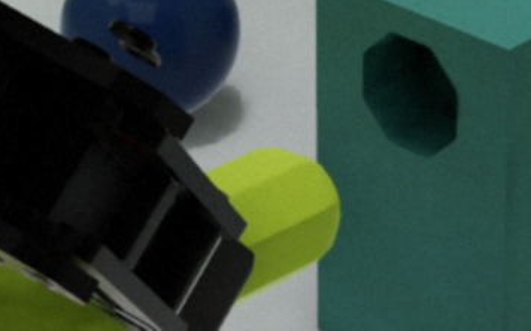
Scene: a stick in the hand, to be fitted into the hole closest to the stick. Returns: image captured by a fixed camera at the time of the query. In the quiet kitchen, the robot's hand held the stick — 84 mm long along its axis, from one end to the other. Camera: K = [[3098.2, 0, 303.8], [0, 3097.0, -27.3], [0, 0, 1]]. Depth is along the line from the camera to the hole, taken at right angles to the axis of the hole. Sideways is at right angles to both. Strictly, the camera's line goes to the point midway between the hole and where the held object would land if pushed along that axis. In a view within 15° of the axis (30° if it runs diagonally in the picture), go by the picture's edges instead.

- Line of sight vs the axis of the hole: 48 degrees
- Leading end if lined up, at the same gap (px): [284, 159]

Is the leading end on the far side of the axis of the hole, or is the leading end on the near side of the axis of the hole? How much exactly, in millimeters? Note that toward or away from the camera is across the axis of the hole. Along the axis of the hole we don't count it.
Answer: Near side, 0.5 mm

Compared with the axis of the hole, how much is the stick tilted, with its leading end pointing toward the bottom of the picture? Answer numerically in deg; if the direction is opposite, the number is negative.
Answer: +2
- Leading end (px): [306, 197]
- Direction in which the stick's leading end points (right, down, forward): [0.66, -0.26, 0.70]
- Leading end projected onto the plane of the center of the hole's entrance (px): [431, 131]
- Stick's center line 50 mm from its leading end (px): [67, 311]

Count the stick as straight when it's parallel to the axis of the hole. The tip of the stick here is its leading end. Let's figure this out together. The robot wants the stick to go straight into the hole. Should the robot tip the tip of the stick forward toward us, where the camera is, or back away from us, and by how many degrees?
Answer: Forward toward us, 4 degrees.

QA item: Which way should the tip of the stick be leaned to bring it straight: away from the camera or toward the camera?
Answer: The tip should be leaned 4° toward the camera.
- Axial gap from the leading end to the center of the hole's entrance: 28.1 mm
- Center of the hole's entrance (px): [409, 95]
